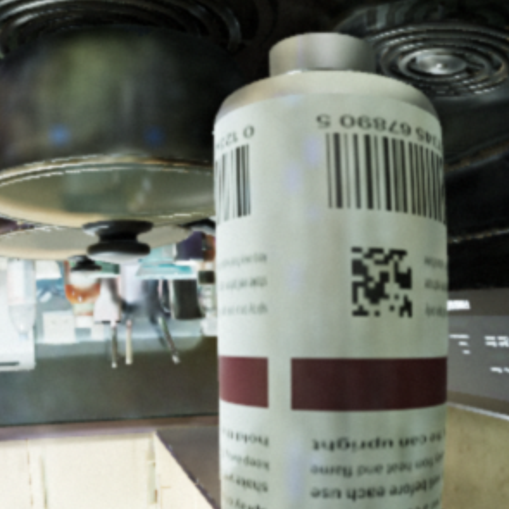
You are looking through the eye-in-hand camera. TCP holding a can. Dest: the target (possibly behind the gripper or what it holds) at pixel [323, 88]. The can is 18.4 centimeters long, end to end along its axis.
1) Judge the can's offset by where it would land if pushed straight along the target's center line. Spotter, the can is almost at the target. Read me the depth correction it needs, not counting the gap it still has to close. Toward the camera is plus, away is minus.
-4.4 mm
